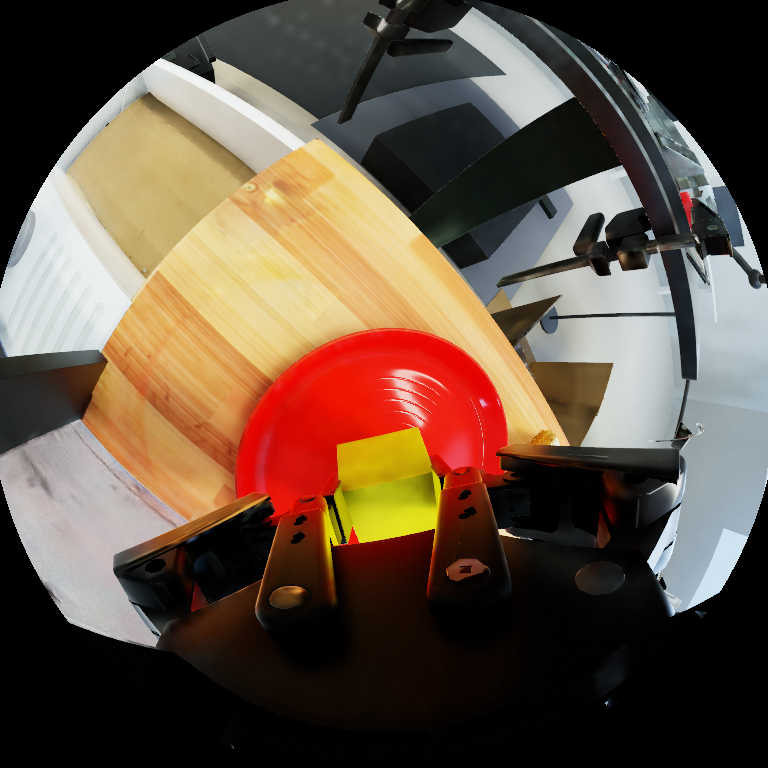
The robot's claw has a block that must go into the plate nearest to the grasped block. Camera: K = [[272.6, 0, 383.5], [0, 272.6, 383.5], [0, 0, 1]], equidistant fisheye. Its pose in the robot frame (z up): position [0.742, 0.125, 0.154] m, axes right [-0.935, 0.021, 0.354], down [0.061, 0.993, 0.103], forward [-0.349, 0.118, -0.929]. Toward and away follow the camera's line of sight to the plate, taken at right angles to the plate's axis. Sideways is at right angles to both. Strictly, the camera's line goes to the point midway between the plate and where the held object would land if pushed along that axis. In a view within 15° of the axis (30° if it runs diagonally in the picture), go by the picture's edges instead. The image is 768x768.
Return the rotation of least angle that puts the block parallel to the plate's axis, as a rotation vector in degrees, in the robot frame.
[9, -16, 0]
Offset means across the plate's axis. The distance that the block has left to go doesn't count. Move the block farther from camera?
Yes
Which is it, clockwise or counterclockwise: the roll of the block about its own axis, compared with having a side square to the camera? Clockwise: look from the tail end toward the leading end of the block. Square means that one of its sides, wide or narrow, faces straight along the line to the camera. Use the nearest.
Counterclockwise
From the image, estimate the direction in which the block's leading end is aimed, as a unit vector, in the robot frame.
[-0.27, -0.15, -0.95]
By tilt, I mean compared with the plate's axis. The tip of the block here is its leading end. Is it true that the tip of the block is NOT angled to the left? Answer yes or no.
yes
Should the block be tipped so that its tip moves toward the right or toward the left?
Its tip should move toward the left.
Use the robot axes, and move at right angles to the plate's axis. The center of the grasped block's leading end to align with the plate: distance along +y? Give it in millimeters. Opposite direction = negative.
20.3
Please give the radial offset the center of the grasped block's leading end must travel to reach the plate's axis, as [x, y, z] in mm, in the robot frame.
[-12.0, 20.3, 0.0]
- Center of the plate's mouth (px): (396, 487)
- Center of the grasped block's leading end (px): (385, 468)
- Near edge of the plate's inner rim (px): (293, 369)
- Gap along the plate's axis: 13.5 mm
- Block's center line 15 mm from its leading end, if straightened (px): (397, 480)
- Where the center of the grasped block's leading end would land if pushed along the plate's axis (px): (376, 459)
